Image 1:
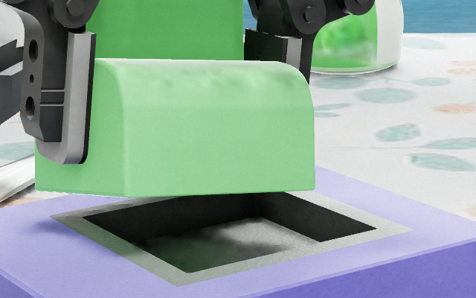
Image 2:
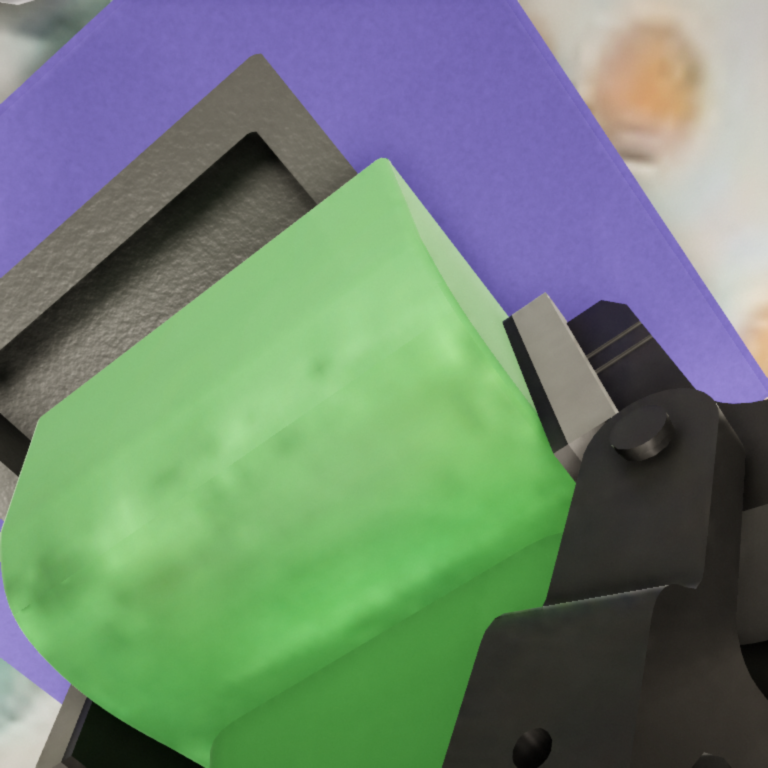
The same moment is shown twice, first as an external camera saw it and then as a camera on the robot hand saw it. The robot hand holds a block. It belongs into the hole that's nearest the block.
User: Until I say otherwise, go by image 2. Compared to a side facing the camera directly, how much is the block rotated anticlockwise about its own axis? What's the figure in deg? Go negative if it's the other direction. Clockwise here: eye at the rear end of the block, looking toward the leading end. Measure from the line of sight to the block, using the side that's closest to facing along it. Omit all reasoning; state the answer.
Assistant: 31.2
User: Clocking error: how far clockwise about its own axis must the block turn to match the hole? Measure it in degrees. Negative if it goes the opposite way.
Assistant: -0.9
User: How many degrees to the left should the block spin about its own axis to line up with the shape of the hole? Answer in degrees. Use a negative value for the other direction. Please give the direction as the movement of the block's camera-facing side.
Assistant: 0.9
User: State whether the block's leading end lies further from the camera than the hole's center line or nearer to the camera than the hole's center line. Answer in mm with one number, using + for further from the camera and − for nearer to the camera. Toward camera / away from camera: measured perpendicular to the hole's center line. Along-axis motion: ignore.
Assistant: -1.4
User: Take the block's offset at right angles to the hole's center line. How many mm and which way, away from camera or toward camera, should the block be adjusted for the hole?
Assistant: 1.4 mm away from the camera.
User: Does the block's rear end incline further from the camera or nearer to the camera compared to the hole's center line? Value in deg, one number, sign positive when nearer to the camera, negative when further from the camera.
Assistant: -13.7
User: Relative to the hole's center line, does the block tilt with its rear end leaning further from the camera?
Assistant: Yes
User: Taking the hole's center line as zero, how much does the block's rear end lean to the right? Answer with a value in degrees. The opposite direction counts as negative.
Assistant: 0.5
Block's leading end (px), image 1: [171, 190]
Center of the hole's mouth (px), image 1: [226, 222]
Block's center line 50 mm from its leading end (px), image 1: [169, 21]
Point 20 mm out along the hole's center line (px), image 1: [224, 157]
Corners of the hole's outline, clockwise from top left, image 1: [80, 217], [257, 181], [378, 228], [187, 273]
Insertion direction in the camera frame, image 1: [0.03, 0.97, 0.25]
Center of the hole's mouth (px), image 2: [237, 420]
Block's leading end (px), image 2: [339, 433]
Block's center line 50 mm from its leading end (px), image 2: [382, 725]
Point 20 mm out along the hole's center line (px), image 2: [232, 476]
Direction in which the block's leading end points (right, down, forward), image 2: [-0.13, -0.56, 0.82]
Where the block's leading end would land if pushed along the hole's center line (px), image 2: [334, 407]
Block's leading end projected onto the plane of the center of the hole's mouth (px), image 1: [173, 223]
